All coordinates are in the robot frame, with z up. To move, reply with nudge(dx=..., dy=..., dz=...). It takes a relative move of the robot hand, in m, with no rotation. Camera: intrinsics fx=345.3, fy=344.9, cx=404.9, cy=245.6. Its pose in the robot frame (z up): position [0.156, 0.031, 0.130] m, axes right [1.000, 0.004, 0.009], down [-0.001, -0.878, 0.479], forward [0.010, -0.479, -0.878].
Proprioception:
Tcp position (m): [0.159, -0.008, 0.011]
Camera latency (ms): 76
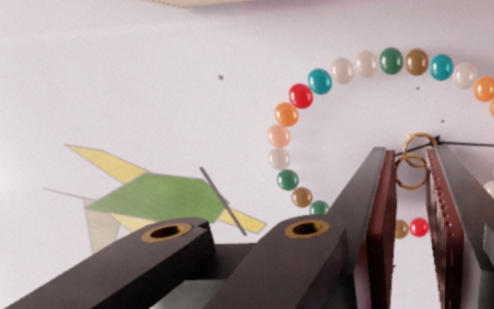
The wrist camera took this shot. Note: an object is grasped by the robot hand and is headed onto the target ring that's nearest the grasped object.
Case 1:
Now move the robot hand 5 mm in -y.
nudge(dx=0.000, dy=-0.005, dz=0.000)

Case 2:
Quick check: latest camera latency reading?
76 ms
